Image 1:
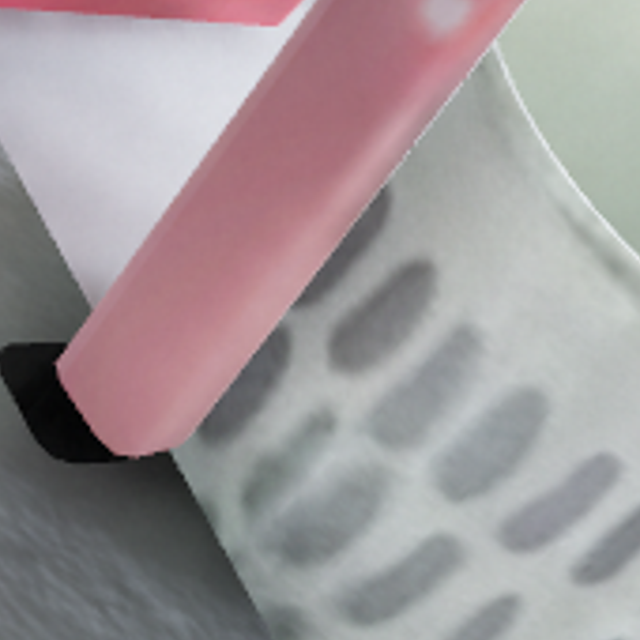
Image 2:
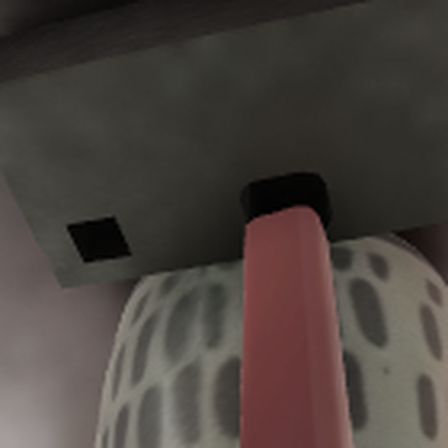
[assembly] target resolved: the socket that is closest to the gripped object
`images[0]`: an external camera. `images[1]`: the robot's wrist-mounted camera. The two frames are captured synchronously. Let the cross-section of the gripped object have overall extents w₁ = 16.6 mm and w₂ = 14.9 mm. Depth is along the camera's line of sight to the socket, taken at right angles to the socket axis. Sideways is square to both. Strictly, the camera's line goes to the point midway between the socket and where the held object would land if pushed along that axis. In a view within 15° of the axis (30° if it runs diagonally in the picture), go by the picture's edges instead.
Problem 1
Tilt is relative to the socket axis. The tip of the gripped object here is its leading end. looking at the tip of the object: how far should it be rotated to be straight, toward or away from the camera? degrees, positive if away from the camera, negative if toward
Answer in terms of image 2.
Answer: -6°
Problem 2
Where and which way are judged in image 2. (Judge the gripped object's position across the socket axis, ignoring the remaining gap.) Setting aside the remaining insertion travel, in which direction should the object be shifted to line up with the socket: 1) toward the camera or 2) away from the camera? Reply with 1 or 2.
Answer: 1
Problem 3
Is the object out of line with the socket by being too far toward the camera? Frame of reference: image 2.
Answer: No
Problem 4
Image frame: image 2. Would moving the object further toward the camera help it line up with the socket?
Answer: Yes
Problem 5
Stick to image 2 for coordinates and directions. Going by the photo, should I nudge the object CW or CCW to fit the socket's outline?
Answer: Nudge it 6° CW.
